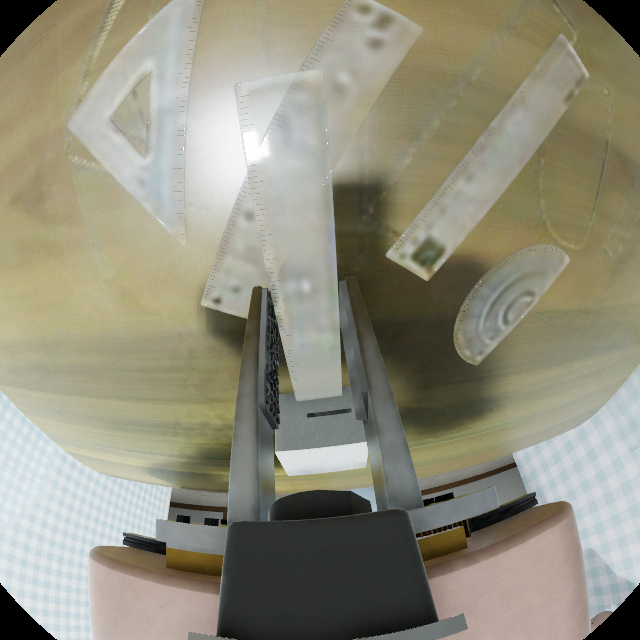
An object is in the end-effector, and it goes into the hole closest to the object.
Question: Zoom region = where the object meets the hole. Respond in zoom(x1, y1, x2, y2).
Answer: zoom(200, 230, 420, 450)
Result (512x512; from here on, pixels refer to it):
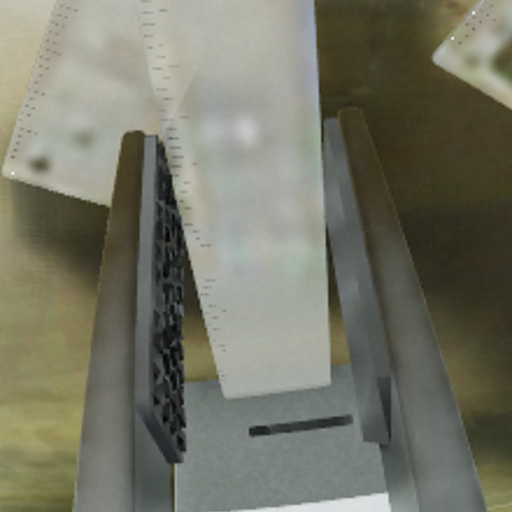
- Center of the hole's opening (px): [301, 426]
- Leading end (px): [277, 391]
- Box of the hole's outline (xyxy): [248, 414, 353, 437]
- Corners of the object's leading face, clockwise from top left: [226, 394], [327, 383], [328, 388], [226, 399]
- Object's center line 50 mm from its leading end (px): [258, 254]
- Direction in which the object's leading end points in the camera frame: [0.08, 0.76, 0.65]
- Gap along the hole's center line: 19.1 mm
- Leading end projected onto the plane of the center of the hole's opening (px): [283, 428]

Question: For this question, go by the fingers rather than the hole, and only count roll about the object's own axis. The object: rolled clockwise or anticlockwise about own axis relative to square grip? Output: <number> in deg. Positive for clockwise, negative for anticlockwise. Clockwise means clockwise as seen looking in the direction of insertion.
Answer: -0.2
